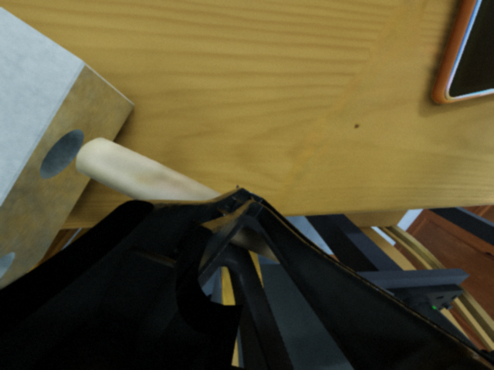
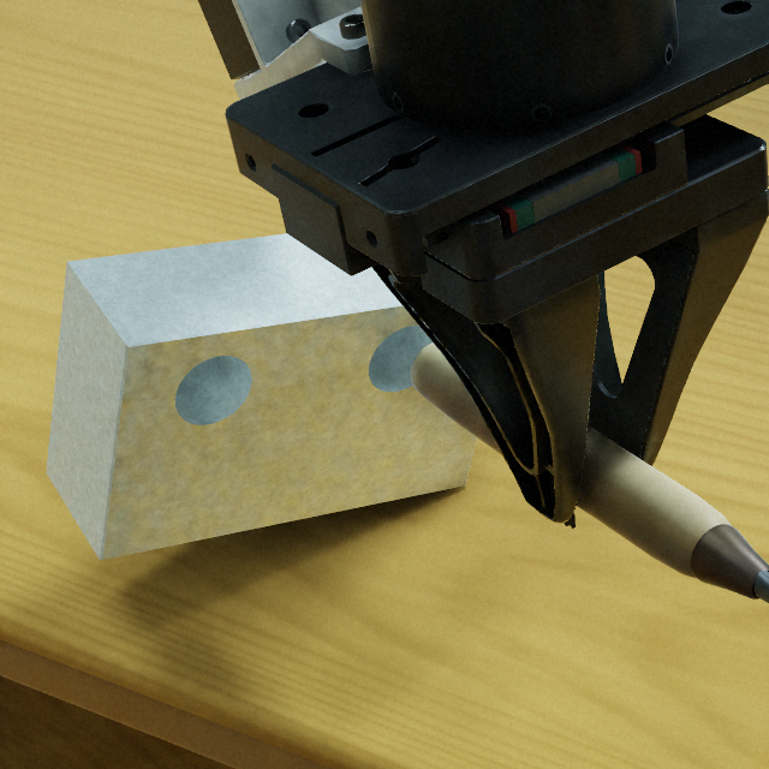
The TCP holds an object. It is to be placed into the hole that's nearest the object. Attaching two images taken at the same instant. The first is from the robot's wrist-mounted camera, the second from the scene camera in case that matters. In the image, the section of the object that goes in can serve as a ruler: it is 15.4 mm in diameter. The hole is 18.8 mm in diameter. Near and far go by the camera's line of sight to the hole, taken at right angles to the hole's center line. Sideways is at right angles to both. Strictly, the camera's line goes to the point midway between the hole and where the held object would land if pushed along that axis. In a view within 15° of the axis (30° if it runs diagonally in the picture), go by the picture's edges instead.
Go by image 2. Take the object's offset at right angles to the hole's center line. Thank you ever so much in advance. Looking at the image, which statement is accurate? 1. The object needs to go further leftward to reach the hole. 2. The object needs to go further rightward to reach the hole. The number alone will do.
1
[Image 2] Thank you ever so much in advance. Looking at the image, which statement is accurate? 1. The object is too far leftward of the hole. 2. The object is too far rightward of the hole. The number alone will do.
2
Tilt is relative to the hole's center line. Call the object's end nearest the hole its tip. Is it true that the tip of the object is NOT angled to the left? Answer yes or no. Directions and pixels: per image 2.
no
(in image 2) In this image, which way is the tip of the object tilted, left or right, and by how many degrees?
Left, 10 degrees
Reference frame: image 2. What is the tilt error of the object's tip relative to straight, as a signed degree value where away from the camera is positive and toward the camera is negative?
+7°
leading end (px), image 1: (87,152)
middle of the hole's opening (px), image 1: (64,153)
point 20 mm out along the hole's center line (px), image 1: (128,182)
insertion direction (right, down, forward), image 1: [-0.77, -0.47, -0.43]
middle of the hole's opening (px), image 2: (403,359)
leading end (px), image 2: (429,365)
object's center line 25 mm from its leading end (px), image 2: (491,405)
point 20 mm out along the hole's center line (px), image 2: (446,407)
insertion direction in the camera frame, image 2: [-0.48, -0.56, 0.68]
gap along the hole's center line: 5 mm
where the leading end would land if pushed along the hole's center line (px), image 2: (418,352)
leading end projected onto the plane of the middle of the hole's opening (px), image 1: (68,143)
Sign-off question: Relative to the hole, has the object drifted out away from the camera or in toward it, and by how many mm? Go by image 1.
In toward the camera, 2 mm
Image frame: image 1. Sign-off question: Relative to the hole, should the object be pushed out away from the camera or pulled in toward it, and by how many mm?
Out away from the camera, 2 mm
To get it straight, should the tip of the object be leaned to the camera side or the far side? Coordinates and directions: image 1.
Lean it 12° to the camera side.
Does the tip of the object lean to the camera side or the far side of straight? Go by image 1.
It leans to the far side, by 12°.
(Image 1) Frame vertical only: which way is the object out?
Toward the top
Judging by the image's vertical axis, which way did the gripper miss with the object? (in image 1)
Up
